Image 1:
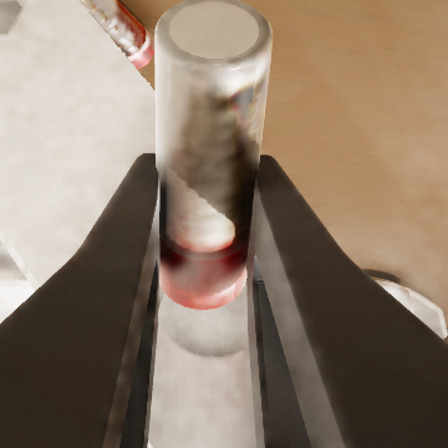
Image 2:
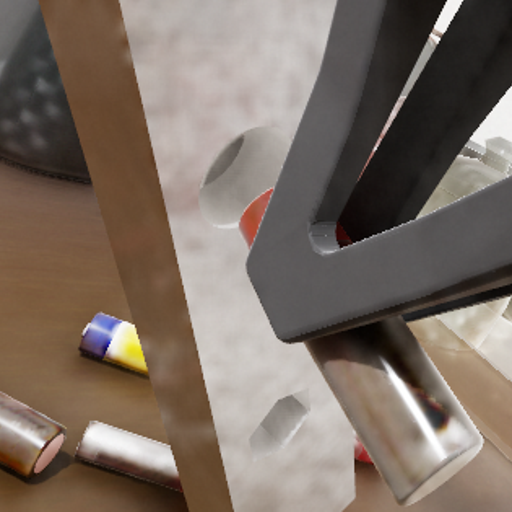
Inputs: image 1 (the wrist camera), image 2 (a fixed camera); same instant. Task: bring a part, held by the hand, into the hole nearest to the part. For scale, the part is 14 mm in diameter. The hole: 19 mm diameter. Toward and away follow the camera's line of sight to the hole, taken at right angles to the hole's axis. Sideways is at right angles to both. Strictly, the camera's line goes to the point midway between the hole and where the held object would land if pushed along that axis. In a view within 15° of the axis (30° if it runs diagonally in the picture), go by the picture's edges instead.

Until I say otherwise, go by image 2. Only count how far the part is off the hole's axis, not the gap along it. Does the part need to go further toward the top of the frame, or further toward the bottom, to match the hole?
Further toward the top

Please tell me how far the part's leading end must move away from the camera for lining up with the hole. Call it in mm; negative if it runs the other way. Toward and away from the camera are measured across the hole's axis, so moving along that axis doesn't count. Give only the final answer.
-2.3

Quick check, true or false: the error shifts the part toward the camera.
False
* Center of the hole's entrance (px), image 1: (212, 298)
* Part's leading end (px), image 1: (201, 278)
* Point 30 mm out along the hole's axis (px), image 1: (216, 237)
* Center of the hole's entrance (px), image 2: (248, 178)
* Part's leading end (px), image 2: (274, 203)
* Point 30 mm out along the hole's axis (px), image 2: (377, 270)
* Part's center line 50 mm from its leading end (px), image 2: (443, 474)
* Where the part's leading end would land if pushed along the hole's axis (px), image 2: (252, 187)
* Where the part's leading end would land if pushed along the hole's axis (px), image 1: (201, 288)
